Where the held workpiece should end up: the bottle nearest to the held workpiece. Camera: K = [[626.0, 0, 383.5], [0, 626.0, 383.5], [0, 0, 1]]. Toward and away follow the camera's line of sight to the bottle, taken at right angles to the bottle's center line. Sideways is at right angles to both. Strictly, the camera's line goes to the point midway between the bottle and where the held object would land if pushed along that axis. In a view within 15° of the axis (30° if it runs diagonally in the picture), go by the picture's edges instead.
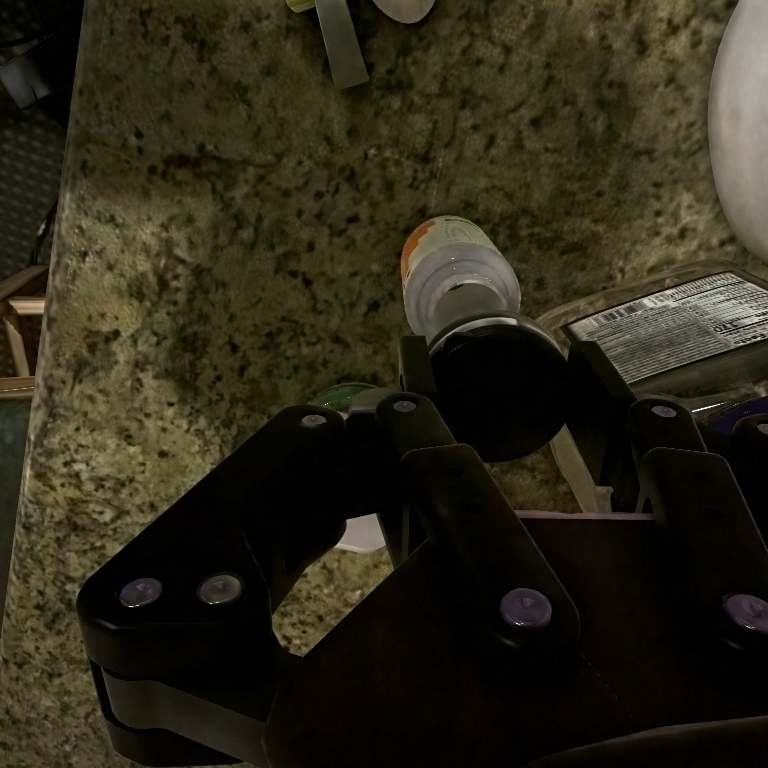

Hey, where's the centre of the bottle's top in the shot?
(469, 318)
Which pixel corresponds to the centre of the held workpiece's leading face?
(489, 376)
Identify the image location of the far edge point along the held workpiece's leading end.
(512, 433)
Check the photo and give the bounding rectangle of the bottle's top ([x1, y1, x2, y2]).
[429, 279, 509, 356]
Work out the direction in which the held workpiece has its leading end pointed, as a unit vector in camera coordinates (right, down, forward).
[0.02, -0.47, 0.88]
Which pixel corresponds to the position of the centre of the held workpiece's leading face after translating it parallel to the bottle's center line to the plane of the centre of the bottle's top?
(459, 298)
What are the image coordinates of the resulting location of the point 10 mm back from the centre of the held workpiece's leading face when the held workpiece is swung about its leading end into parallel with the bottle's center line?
(495, 391)
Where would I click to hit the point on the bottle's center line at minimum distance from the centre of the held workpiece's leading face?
(502, 403)
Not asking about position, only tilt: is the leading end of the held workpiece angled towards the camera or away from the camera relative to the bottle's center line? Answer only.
towards
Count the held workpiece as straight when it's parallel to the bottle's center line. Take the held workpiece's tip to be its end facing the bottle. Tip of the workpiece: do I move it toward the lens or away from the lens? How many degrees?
Away from the lens, 4°
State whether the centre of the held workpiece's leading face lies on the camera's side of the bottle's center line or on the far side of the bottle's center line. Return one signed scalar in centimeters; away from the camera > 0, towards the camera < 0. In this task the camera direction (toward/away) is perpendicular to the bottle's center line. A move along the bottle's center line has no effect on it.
-0.93
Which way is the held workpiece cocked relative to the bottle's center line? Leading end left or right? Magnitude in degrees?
3 deg right
